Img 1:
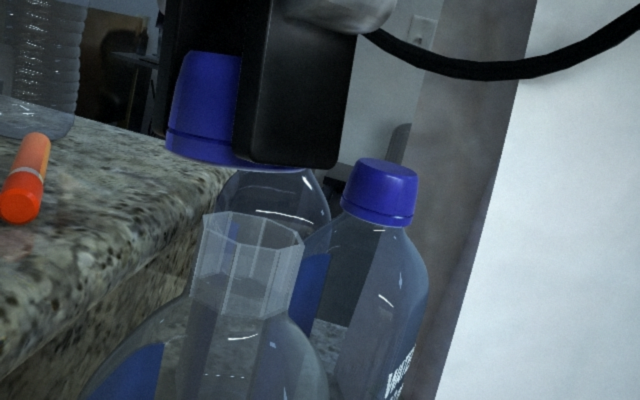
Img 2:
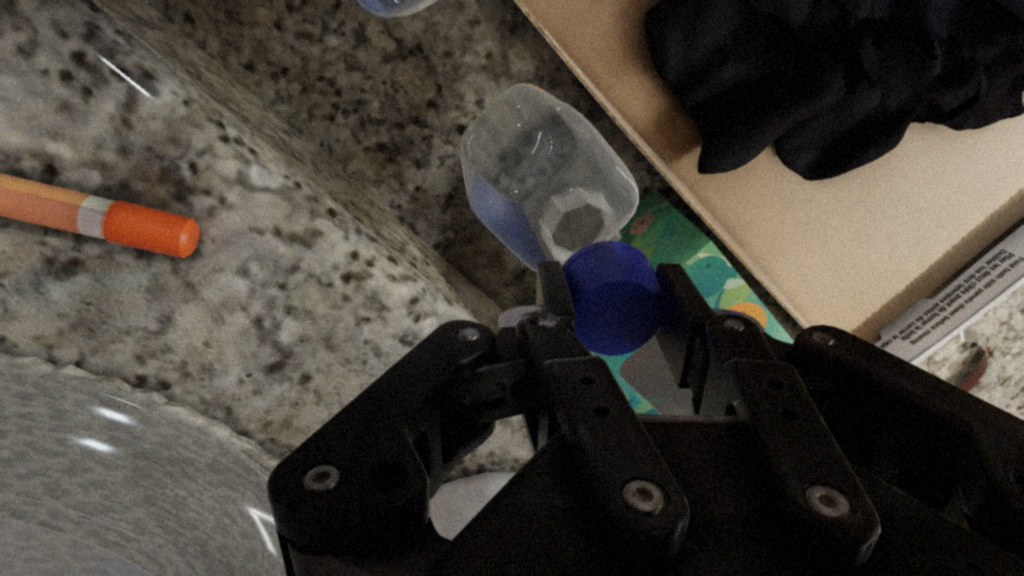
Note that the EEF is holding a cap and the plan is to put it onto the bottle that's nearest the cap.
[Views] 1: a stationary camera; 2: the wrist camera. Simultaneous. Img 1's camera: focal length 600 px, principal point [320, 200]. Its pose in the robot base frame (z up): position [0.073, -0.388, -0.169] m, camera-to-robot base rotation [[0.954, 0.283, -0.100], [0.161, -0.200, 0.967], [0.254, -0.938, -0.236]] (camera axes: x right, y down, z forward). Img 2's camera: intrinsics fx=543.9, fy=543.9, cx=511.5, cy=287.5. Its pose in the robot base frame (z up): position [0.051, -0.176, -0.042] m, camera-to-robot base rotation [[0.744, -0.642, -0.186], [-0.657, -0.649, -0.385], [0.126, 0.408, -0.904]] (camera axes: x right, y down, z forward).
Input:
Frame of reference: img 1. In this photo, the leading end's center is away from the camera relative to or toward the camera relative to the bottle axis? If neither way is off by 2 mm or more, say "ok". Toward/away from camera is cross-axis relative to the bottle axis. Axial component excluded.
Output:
Toward
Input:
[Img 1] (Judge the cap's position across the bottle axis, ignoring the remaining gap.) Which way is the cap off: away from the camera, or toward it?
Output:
toward
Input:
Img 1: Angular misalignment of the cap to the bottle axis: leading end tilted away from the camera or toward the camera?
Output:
Toward
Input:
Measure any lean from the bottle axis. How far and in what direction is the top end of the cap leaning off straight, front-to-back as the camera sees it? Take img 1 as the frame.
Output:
3° away from the camera
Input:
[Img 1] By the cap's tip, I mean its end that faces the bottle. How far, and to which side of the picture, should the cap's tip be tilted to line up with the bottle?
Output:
6° to the left
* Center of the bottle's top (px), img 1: [253, 230]
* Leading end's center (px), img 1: [238, 159]
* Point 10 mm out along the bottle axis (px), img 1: [262, 190]
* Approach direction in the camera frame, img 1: [-0.25, 0.94, 0.24]
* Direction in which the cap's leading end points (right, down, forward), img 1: [-0.15, 0.97, 0.19]
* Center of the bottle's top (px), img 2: [584, 236]
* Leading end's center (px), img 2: [604, 285]
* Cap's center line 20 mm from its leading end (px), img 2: [616, 316]
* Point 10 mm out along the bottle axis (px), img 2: [592, 246]
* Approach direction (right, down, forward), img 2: [-0.13, -0.41, 0.90]
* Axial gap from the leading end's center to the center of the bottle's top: 17.7 mm
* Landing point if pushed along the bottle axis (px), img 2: [590, 264]
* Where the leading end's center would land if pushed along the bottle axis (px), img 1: [221, 234]
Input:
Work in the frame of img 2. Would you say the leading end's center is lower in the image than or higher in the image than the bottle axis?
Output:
Lower
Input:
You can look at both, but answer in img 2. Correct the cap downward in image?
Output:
No
